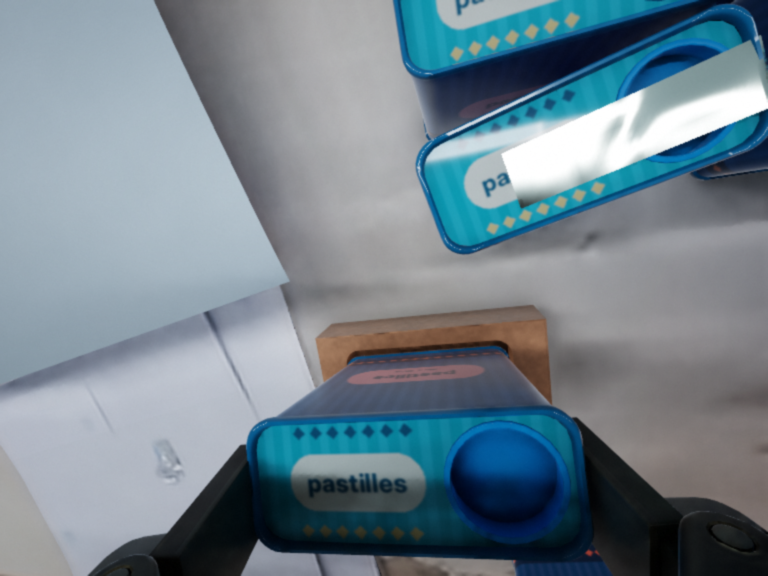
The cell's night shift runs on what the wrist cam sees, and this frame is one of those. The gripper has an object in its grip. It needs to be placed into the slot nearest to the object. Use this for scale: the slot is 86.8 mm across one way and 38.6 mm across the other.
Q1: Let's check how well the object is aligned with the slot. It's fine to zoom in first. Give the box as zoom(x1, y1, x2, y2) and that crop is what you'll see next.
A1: zoom(250, 196, 630, 576)
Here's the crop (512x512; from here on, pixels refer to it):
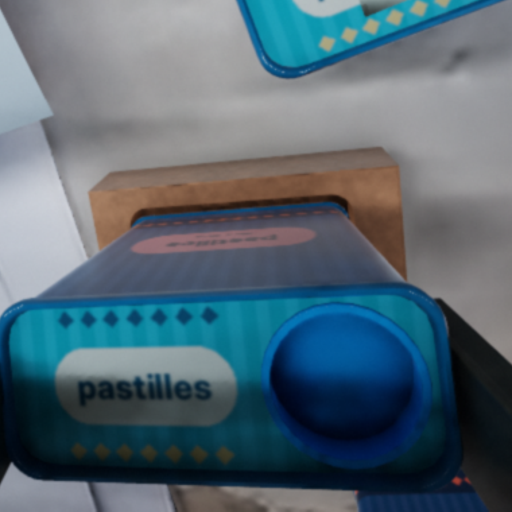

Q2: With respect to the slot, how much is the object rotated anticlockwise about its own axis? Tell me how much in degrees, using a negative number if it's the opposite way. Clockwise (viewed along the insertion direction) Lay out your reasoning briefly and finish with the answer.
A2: Across its leading end, its midline runs from (134, 260) to (352, 246)
Matched to the slot, that would run from (134, 260) to (352, 246)
So it's rolled about 0°
=> 0

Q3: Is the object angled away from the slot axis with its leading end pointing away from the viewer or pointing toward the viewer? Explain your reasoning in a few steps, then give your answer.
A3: Leading end at (238, 253)
50 mm back along its center line: (227, 302)
If it were straight, that would be at (226, 340)
The difference has a component of 34.8 px toward the viewer
At about 3.24 px/mm, that's 34.8 / 3.24 = 10.7 mm
Its back end leans asin(10.7 / 50) = 12° that way, so its leading end points away from the viewer
=> Away

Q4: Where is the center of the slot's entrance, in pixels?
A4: (240, 248)

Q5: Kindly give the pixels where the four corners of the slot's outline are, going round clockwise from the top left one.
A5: (126, 209), (352, 192), (360, 289), (142, 296)

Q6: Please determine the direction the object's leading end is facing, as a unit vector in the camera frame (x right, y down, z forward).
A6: [0.19, 0.02, 0.98]

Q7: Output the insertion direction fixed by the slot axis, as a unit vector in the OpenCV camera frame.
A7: [0.19, -0.20, 0.96]

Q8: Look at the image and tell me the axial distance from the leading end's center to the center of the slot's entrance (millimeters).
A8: 6.2 mm

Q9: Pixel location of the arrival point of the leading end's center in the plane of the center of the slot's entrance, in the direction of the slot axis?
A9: (239, 246)
